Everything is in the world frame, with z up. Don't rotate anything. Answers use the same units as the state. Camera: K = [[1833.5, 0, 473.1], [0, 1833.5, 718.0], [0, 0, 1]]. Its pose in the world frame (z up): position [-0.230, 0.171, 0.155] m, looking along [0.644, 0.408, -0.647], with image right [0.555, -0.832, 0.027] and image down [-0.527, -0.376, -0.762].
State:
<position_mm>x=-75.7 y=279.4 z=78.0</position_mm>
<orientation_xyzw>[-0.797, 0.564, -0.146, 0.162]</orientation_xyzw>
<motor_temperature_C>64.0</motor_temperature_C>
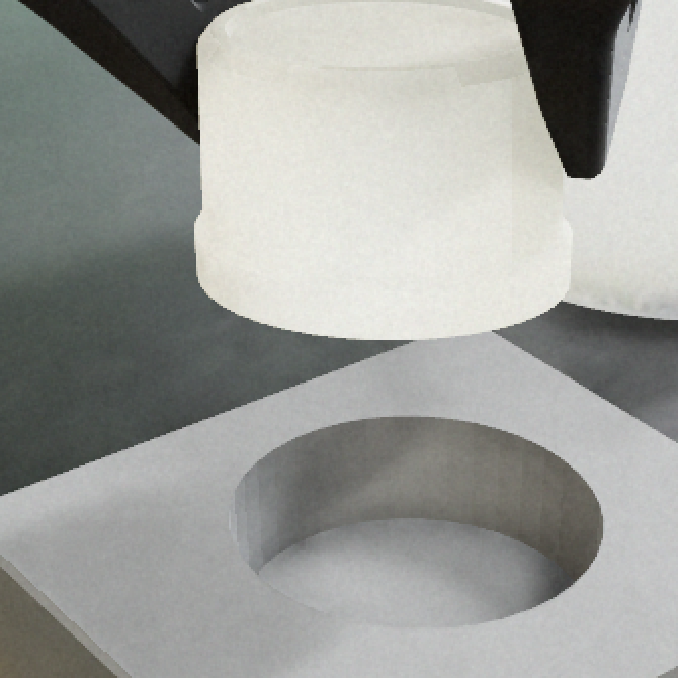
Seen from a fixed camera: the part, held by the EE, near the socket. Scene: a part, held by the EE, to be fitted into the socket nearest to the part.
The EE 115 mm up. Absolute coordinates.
x=-75.7 y=279.4 z=193.0
